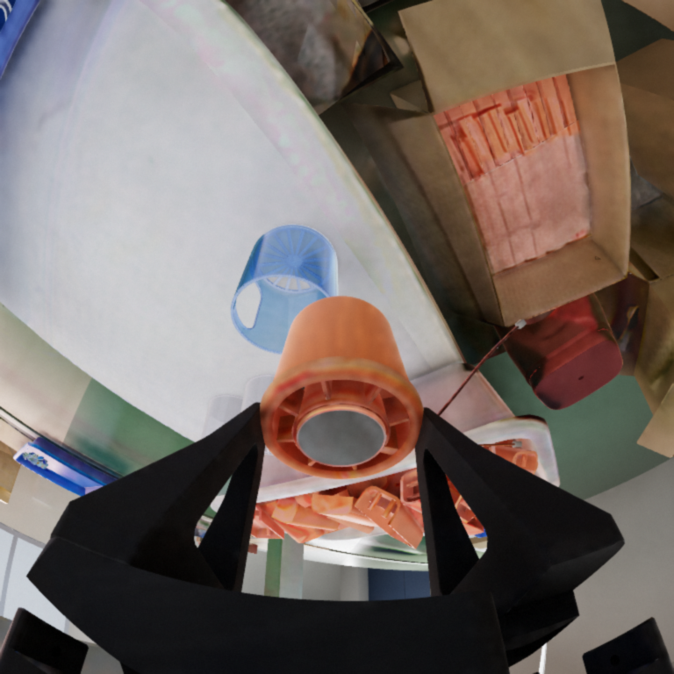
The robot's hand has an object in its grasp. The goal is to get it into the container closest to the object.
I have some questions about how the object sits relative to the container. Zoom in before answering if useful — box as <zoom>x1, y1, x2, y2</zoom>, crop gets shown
<zoom>150, 210, 550, 610</zoom>
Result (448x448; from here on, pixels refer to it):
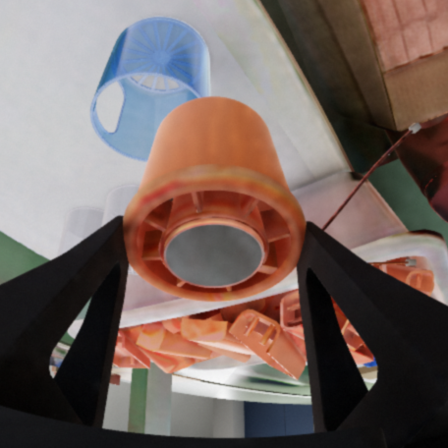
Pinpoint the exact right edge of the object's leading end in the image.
(270, 154)
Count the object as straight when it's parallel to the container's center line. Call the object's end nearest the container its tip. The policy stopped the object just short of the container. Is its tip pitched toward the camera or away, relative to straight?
Its tip is pitched away from the camera.
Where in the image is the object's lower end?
(213, 149)
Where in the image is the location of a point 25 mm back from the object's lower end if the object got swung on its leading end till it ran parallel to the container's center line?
(213, 198)
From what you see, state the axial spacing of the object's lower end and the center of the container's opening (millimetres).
17.1 mm
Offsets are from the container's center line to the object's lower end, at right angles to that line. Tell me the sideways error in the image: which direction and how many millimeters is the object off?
Right, 28.6 mm
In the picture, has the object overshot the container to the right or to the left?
It has overshot to the right.
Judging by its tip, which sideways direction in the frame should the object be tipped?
Left
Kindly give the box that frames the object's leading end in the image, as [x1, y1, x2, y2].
[154, 95, 271, 194]
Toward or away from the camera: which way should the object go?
Away from the camera
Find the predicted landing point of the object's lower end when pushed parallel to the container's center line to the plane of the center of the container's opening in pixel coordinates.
(213, 121)
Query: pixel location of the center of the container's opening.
(149, 122)
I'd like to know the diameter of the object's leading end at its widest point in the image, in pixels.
117 px
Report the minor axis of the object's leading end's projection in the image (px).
98 px
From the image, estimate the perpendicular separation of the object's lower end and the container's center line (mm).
28.8 mm
